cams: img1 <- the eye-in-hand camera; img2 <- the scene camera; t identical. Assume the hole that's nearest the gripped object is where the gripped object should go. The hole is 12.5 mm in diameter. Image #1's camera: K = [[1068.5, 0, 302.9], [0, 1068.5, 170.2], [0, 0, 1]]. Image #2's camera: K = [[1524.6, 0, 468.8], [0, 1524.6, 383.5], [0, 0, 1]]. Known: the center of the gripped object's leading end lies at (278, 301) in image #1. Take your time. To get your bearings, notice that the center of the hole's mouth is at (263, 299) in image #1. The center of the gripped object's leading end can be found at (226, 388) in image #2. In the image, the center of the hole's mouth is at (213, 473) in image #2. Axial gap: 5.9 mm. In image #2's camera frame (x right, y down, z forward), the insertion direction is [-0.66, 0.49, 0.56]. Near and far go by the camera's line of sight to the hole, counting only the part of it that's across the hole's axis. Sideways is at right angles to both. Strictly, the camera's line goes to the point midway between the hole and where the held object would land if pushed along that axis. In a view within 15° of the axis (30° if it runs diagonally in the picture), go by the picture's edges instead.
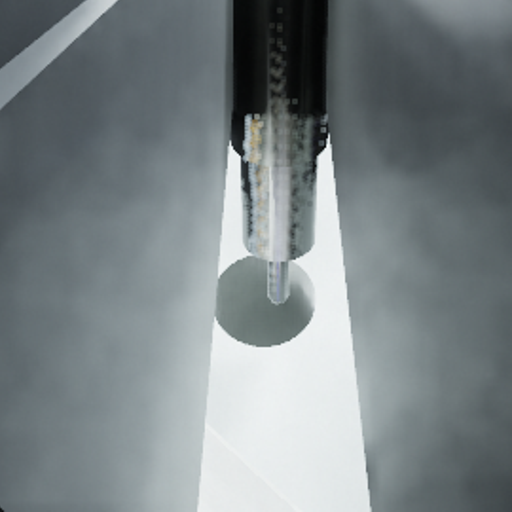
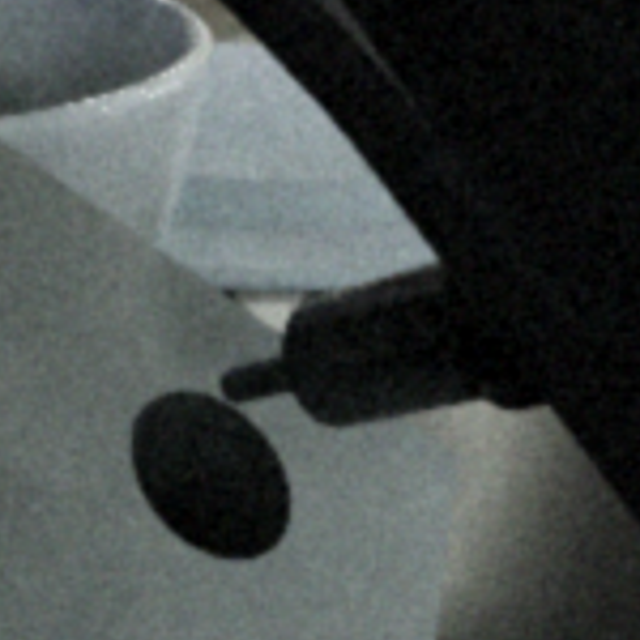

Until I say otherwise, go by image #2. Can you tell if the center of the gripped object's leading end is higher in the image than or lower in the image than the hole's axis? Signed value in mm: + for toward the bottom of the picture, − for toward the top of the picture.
-3.7
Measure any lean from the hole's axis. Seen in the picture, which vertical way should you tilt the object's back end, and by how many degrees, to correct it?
Up, 18°
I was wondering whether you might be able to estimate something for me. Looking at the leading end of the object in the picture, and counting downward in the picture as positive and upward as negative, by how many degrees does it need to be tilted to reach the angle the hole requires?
+18°
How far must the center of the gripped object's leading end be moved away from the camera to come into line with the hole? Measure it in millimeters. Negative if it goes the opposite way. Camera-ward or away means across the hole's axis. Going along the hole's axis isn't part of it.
0.3
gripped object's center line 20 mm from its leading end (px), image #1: (279, 156)
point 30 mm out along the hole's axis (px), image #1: (259, 154)
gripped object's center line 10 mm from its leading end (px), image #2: (340, 359)
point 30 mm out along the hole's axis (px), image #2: (530, 218)
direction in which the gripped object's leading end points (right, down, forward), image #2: [-0.77, 0.17, 0.62]
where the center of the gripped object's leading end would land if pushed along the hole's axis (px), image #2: (174, 432)
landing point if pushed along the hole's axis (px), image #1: (278, 324)
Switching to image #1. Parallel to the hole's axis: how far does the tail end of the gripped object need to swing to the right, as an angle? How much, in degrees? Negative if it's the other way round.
-1
